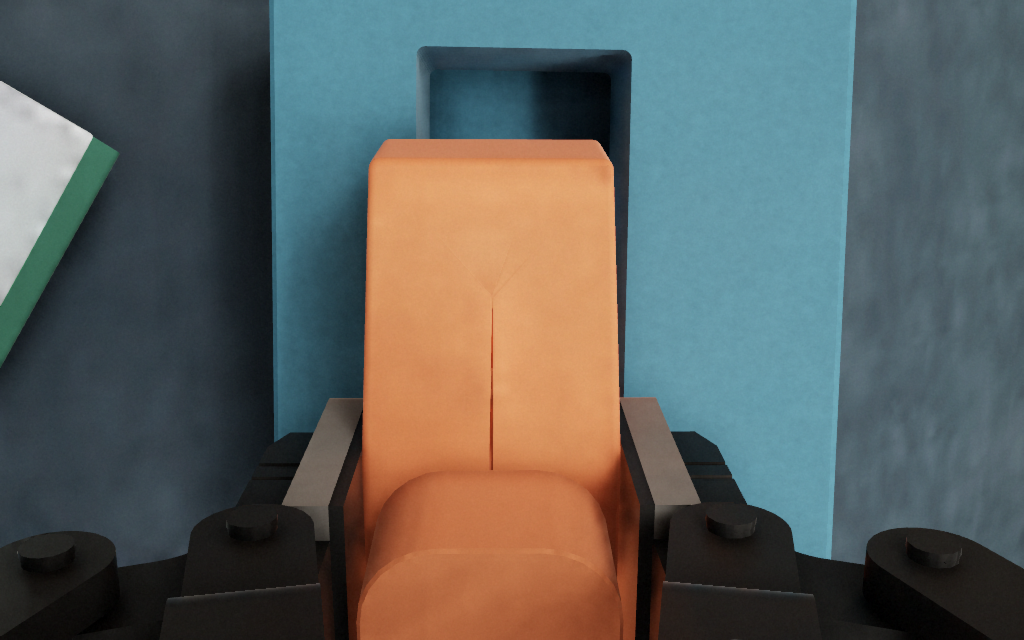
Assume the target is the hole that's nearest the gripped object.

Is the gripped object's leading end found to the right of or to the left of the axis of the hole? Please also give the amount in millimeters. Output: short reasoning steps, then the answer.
Leading end at [492, 352], hole at [521, 262]
Gap along the axis ≈ 8.8 mm
Pushed straight in, it lands at [493, 344]
Its miss has a component of 28.4 px to the left
Scale that way ≈ 6.37 px/mm
Offset = 28.4 / 6.37 = 4.5 mm
So: 4.5 mm left
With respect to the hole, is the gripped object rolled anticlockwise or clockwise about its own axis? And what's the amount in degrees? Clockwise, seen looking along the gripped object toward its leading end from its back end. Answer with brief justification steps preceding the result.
Across its leading end, its midline runs from [388, 352] to [596, 352]
Matched to the hole, that would run from [388, 351] to [596, 353]
So it's rolled about 1° anticlockwise
So: 1 degree anticlockwise
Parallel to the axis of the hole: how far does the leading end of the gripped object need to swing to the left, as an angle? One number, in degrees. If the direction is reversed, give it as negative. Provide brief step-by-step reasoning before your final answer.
Leading end at [492, 352]
50 mm back along its center line: [489, 502]
If it were straight, that would be at [489, 419]
The difference has a component of 0.5 px to the left
At about 9.39 px/mm, that's 0.5 / 9.39 = 0.1 mm
Its back end leans asin(0.1 / 50) = 0° that way
So: 0
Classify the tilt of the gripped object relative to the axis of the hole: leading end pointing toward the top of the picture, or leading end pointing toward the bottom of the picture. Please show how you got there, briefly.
Leading end at [492, 352]
50 mm back along its center line: [489, 502]
If it were straight, that would be at [489, 419]
The difference has a component of 85.3 px toward the bottom of the picture
At about 9.2 px/mm, that's 85.3 / 9.2 = 9.3 mm
Its back end leans asin(9.3 / 50) = 11° that way, so its leading end points toward the top of the picture
So: up
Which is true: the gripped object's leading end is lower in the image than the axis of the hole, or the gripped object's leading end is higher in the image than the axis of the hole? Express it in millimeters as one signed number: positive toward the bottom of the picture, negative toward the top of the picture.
12.9
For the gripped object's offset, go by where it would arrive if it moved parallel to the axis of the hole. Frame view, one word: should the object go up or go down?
up
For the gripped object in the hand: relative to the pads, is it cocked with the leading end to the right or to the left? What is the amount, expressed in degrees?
0 degrees
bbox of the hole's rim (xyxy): [414, 46, 632, 469]
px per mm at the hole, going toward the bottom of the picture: 6.4
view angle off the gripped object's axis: 19 degrees
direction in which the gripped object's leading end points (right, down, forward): [-0.01, -0.29, 0.96]
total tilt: 11 degrees
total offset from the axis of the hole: 13.7 mm
